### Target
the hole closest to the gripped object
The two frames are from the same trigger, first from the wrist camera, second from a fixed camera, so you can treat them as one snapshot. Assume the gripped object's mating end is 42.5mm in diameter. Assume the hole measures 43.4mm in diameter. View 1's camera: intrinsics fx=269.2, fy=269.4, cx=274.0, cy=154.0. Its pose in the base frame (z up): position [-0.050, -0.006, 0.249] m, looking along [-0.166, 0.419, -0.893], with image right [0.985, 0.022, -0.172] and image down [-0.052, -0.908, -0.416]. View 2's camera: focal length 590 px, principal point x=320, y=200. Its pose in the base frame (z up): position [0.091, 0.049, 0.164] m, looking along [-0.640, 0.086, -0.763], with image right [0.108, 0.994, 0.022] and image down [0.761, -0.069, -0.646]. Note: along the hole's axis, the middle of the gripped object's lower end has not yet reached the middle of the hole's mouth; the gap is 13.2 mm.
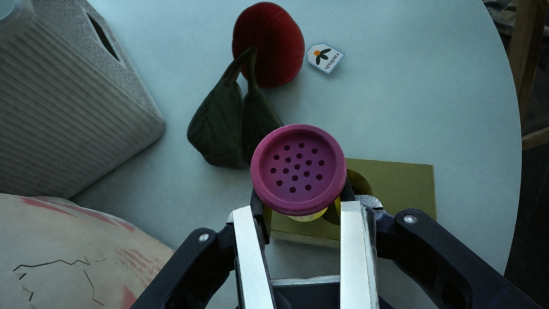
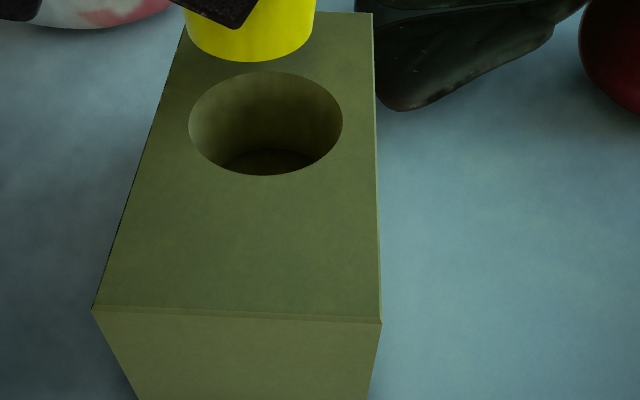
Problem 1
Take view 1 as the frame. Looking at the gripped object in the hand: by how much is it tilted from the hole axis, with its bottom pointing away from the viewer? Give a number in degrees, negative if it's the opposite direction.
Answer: -1.1
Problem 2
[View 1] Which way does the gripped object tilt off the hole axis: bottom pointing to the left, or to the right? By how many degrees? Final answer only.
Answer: 0.2 degrees left
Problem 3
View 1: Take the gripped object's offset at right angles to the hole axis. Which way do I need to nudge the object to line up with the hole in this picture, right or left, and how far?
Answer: Right, 26.9 mm
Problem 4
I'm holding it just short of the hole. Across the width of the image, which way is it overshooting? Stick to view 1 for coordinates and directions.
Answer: To the left.
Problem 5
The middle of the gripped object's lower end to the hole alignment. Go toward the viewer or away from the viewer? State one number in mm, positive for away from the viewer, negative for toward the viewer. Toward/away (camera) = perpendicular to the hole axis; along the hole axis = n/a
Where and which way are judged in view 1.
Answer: 3.2
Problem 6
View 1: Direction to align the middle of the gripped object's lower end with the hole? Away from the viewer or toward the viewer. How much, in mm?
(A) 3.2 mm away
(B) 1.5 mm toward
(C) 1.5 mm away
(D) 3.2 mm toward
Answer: A
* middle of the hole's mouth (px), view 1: x=342, y=195
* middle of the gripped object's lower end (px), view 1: x=304, y=195
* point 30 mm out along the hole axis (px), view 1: x=344, y=182
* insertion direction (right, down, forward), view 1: [0.17, 0.42, 0.89]
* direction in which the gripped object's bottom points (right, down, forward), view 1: [0.17, 0.43, 0.89]
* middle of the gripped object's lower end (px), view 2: x=250, y=24
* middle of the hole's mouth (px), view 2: x=266, y=119
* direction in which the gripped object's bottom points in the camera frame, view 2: [-0.04, 0.64, 0.76]
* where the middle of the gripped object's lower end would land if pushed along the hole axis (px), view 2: x=253, y=61
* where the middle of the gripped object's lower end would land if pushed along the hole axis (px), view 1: x=305, y=200
